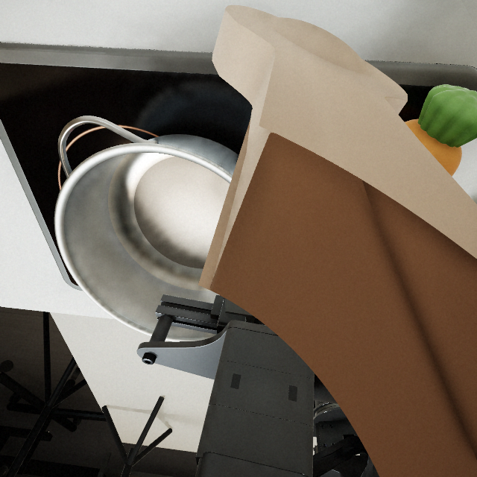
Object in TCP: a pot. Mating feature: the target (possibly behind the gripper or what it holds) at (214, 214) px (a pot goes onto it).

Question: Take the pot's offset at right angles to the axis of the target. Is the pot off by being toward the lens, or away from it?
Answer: Toward the lens, 1.8 mm.
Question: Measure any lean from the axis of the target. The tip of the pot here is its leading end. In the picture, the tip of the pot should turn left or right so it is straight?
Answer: left
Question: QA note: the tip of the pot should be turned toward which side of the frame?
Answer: Left
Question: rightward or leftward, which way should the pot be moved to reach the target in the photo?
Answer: rightward
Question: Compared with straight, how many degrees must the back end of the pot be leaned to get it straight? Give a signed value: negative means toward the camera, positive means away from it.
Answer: +6°
